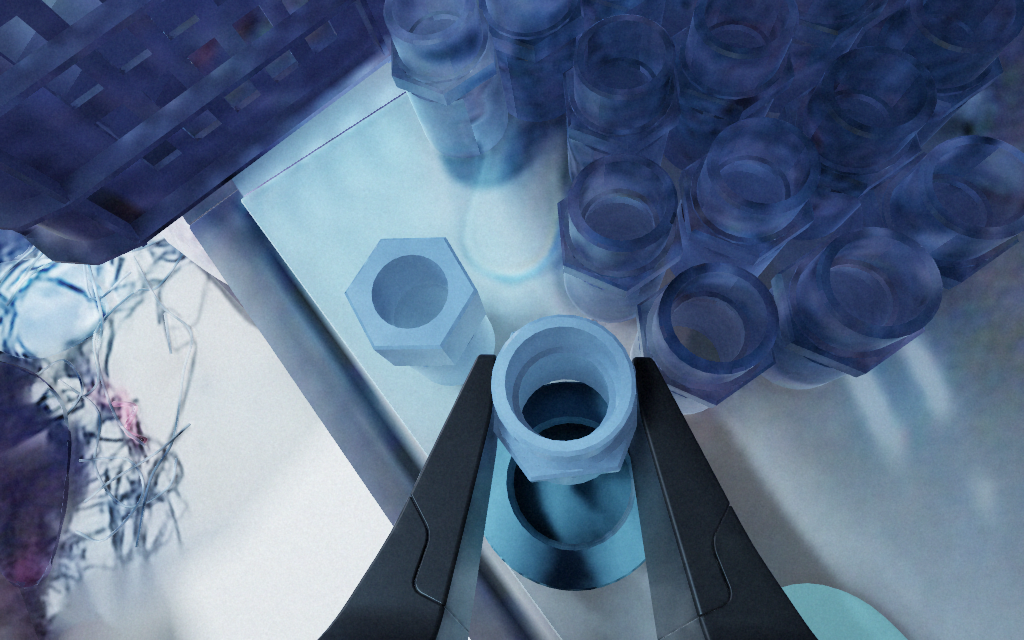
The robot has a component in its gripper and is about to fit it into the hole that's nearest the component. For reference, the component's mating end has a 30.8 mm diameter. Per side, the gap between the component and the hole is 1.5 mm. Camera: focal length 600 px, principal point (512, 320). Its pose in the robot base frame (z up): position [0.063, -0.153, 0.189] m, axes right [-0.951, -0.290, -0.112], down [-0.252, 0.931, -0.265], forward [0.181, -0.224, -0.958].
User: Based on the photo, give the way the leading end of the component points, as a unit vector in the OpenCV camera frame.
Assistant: [0.10, 0.30, 0.95]
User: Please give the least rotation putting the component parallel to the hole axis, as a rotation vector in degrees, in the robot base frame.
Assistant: [-2, 0, 0]
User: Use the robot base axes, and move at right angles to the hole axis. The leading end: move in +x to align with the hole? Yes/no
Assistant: No
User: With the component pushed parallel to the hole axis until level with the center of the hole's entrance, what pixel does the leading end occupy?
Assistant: (566, 425)
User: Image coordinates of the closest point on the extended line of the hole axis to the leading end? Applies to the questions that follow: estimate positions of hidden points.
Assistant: (570, 481)
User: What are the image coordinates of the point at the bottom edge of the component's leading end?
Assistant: (567, 485)
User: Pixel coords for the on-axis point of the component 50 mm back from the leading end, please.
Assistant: (563, 388)
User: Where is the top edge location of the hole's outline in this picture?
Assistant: (568, 416)
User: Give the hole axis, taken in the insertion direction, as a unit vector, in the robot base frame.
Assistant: [0.00, 0.00, -1.00]
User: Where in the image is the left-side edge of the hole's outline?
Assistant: (506, 481)
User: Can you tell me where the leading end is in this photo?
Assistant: (566, 425)
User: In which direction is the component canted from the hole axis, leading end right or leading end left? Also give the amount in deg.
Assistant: Left, 1°
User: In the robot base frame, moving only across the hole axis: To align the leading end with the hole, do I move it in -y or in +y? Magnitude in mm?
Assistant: +y, 13.7 mm
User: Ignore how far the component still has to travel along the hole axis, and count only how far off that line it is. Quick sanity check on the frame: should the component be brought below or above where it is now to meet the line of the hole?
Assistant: Below
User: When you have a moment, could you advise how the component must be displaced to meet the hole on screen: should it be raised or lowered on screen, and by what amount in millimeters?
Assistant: Lowered, 14.5 mm
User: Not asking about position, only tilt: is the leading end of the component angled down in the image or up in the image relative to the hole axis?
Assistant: Down
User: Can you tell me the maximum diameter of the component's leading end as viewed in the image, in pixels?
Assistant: 118 px
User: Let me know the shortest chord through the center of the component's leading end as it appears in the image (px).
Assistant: 115 px
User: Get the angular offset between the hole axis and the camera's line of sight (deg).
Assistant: 1°
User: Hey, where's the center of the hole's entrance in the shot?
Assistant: (570, 481)
